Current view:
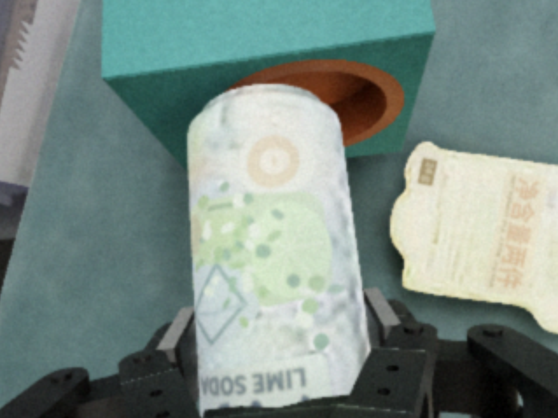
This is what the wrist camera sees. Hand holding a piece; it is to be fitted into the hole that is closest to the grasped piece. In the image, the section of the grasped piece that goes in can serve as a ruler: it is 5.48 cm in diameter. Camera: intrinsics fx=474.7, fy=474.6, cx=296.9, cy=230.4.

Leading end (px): [263, 115]
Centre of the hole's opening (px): [308, 115]
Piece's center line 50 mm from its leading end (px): [275, 248]
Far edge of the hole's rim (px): [308, 148]
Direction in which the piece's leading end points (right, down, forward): [-0.10, -0.97, 0.24]
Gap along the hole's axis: 3.7 mm
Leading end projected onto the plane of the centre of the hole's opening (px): [262, 105]
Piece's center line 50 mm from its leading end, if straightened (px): [273, 248]

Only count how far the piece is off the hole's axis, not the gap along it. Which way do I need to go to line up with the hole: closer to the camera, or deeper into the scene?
Deeper into the scene.

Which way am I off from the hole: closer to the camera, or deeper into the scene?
Closer to the camera.

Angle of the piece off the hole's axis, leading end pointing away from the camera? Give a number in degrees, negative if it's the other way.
-1
